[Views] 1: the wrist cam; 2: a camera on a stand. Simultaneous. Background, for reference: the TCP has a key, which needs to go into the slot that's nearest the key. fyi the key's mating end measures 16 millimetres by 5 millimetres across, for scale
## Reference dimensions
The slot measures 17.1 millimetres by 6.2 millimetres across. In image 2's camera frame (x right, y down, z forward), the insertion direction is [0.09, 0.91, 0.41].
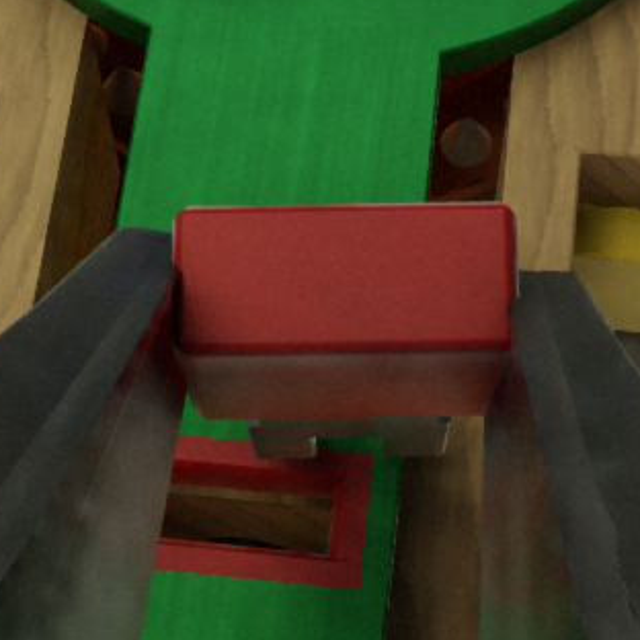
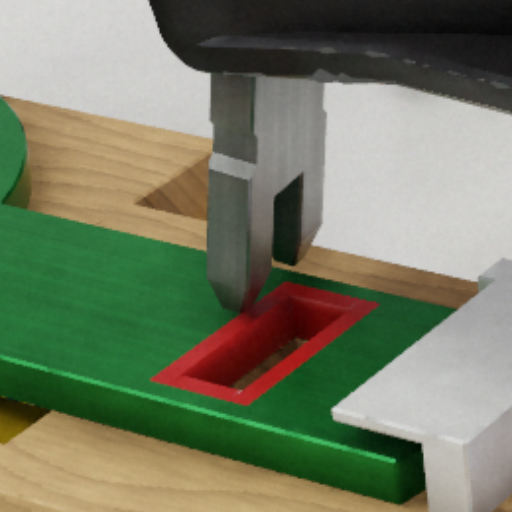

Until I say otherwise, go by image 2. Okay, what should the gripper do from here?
Tilt the key's rear end 7° to the left and 5° further from the camera, pivoting on its lower end. Turn it 7° clockwise, as seen from its rear end. Shift the key 11.7 mm nearer to the camera. Then slide it straight in.
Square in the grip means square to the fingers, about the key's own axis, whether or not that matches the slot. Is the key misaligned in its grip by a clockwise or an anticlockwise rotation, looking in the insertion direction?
Anticlockwise
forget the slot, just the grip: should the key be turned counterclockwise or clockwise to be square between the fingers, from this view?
clockwise
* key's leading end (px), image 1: (349, 437)
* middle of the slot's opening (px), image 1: (231, 507)
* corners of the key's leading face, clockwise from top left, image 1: (265, 419), (432, 416), (433, 455), (265, 458)
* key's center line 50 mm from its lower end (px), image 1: (345, 284)
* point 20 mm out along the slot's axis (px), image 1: (219, 424)
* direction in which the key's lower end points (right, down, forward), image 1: [0.00, 0.32, 0.95]
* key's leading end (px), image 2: (263, 283)
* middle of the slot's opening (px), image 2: (266, 341)
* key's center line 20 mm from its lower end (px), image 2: (269, 112)
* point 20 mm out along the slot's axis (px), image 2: (245, 160)
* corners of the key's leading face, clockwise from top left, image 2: (214, 310), (283, 247), (311, 256), (243, 319)
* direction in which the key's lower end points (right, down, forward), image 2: [-0.05, 0.88, 0.48]
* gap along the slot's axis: 0.6 mm
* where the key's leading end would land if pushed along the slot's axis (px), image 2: (264, 288)
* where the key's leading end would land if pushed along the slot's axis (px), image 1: (349, 439)
